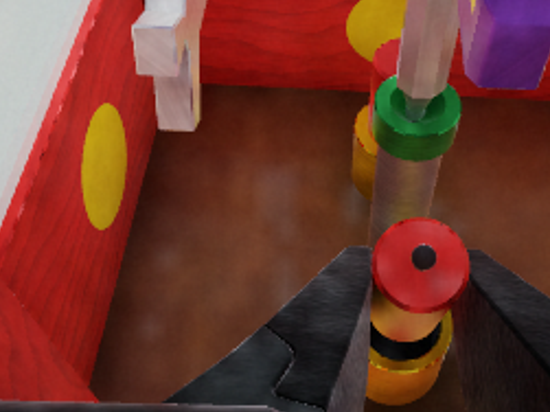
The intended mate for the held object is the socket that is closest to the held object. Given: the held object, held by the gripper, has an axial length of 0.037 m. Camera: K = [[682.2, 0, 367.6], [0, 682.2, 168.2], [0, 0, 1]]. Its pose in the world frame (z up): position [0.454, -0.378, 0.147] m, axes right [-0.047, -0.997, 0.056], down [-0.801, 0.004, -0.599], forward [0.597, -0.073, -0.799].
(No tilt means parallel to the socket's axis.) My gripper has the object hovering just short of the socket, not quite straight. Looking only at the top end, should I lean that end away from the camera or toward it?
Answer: Away from the camera.
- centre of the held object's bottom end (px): [404, 304]
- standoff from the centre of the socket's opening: 4.3 mm
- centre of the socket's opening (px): [400, 321]
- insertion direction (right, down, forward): [-0.06, 0.60, 0.80]
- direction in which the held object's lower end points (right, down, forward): [-0.03, 0.37, 0.93]
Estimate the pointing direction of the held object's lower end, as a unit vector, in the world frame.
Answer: [0.26, -0.04, -0.96]
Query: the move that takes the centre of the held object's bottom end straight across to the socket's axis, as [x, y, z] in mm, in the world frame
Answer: [-1.5, 0.4, 0.0]
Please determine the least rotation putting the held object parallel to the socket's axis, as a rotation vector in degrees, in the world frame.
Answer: [2, 15, 0]
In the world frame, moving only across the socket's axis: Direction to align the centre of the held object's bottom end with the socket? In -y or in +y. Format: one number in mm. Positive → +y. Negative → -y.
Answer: +0.4
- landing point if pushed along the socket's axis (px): [402, 313]
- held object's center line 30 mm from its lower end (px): [420, 266]
